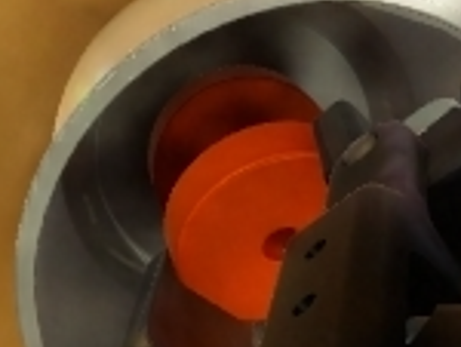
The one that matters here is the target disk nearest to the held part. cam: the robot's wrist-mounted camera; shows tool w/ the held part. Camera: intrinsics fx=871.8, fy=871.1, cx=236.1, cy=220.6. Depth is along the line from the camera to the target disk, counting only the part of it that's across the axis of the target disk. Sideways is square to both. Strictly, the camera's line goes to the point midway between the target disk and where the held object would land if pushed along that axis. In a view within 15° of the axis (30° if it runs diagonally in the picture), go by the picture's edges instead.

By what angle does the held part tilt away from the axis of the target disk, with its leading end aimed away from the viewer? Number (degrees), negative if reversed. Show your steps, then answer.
If it were straight, the held part would be seen about 27° from end-on
It's seen about 43° from end-on
Its rear end leans 43 - 27 = 16° away from the viewer, so its leading end points toward the viewer
So: -16
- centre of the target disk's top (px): (247, 170)
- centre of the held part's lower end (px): (265, 207)
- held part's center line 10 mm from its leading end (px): (283, 244)
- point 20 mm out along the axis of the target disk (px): (271, 210)
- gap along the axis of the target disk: 18.2 mm
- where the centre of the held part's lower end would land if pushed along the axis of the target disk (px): (244, 171)
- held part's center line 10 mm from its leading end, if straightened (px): (279, 231)
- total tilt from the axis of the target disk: 16 deg
